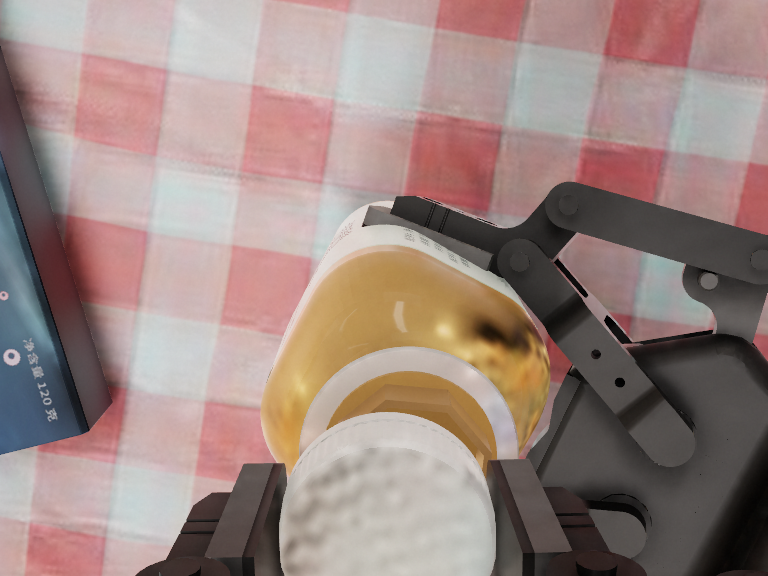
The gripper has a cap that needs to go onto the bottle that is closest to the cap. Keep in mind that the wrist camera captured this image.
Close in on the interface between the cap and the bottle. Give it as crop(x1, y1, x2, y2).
crop(210, 236, 550, 576)
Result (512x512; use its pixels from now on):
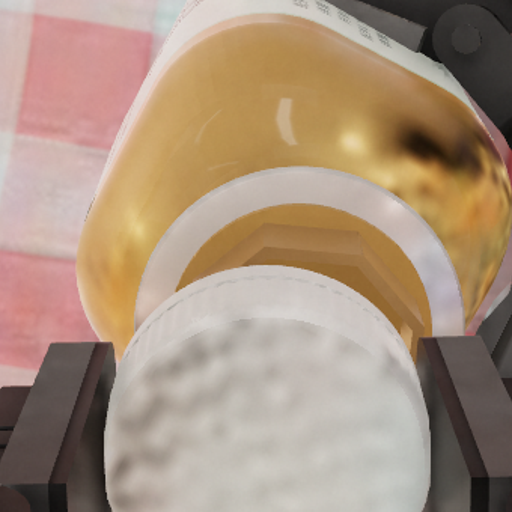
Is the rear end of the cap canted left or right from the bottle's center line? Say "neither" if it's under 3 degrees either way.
neither
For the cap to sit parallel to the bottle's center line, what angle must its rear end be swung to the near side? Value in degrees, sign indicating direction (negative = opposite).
0
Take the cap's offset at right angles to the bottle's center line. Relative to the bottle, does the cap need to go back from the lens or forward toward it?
Forward toward the lens, 2.9 mm.
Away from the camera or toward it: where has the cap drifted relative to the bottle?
Away from it
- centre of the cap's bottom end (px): (266, 412)
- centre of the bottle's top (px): (301, 363)
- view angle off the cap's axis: 25 degrees
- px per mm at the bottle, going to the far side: 7.9
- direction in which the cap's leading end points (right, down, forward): [0.00, -0.19, 0.98]
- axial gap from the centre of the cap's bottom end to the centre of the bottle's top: 7.2 mm
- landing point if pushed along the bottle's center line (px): (266, 387)
